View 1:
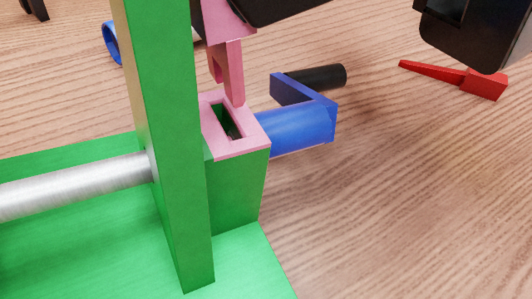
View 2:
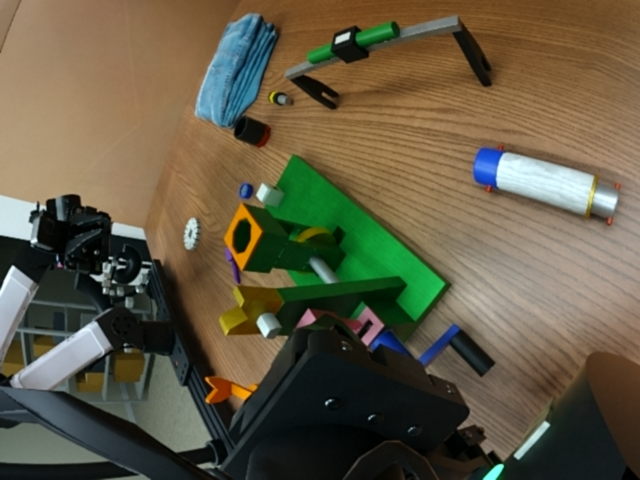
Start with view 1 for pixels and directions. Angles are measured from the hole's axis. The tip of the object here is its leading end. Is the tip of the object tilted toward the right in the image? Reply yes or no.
yes
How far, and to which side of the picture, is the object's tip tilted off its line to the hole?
7.7° to the right
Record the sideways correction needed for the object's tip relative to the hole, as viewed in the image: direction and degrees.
Left, 7.7°
